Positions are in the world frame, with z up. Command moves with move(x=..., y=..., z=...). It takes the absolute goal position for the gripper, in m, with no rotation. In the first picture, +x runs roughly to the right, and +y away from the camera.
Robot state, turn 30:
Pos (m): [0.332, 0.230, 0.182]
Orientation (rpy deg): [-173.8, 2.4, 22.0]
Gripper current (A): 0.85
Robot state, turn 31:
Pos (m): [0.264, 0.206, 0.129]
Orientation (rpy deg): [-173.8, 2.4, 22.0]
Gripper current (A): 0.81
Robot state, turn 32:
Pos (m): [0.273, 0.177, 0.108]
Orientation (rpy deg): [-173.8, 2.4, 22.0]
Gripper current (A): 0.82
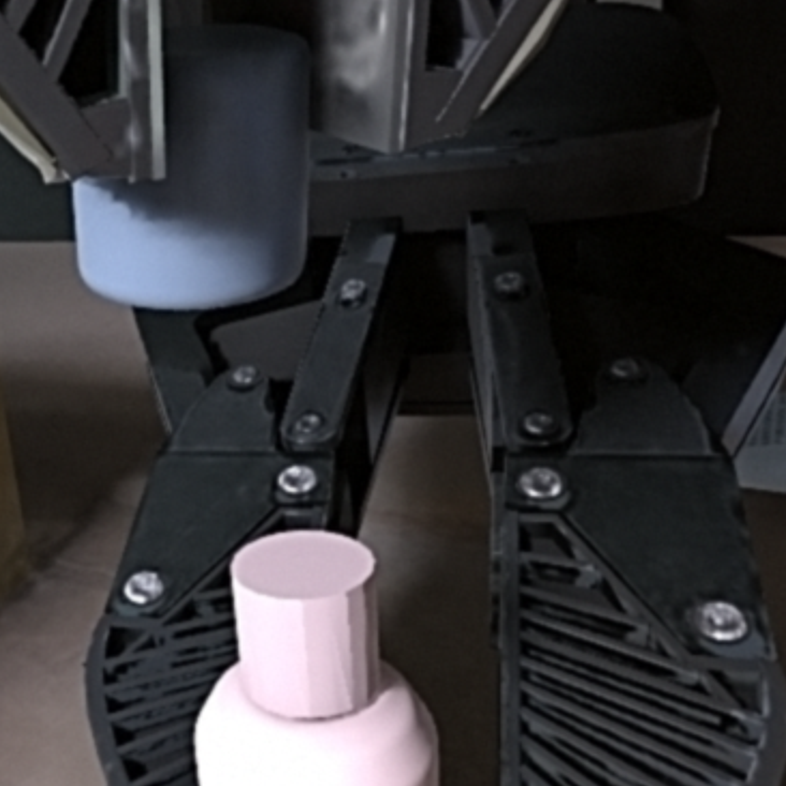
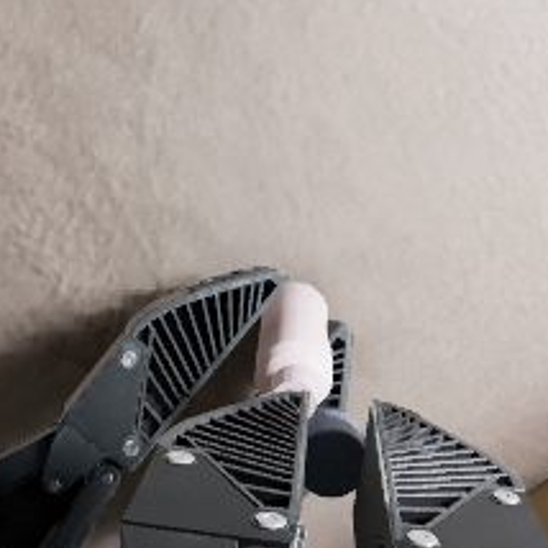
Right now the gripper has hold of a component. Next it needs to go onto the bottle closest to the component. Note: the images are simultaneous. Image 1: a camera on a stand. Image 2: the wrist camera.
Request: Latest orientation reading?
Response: [-173.8, 2.4, 22.0]
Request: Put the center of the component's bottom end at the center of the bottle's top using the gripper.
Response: move(x=0.279, y=0.183, z=0.082)
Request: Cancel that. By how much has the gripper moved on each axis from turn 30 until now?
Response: [-0.059, -0.053, -0.074]
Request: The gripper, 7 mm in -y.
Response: move(x=0.273, y=0.170, z=0.108)
